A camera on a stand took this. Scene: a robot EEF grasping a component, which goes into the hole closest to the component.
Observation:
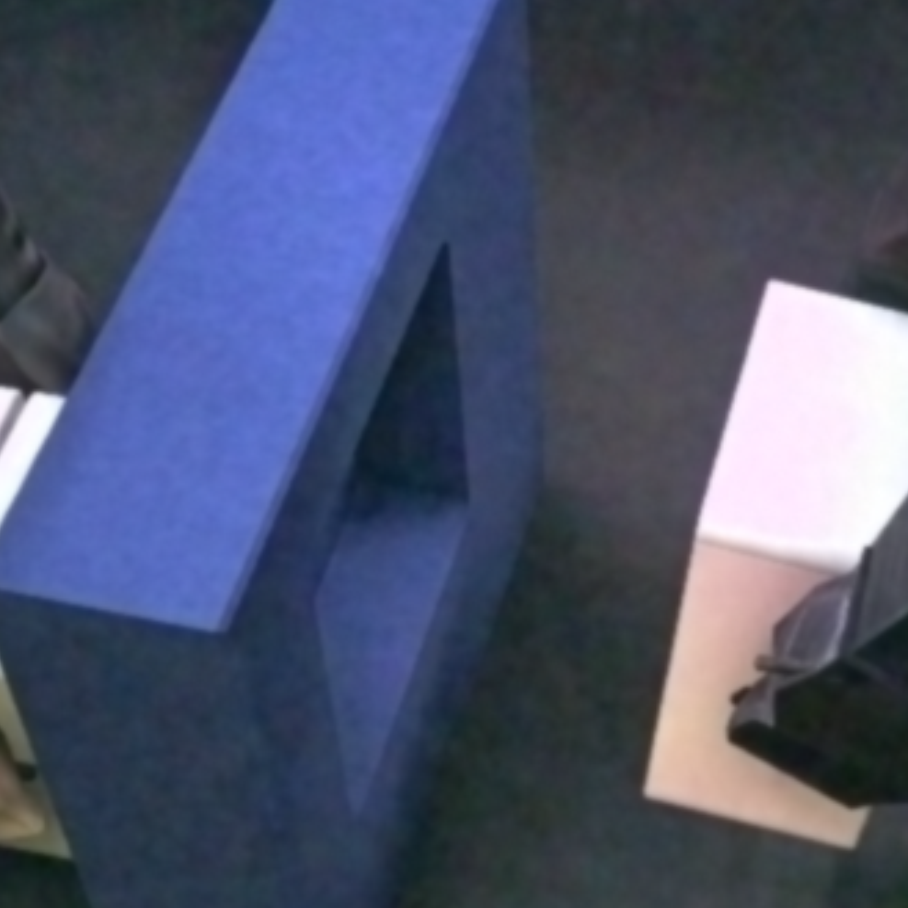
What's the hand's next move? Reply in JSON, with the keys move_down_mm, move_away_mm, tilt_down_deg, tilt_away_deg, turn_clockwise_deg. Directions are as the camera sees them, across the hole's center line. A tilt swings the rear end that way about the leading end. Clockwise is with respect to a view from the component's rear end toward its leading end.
{"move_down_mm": 5.2, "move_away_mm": 6.8, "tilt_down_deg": -3, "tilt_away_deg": -4, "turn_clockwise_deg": -8}

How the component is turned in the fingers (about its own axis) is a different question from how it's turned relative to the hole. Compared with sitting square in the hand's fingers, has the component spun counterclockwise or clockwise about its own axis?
clockwise
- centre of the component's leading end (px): (705, 536)
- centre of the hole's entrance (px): (400, 534)
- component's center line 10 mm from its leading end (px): (808, 562)
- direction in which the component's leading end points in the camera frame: [-0.97, -0.24, 0.02]
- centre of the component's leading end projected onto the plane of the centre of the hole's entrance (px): (393, 477)
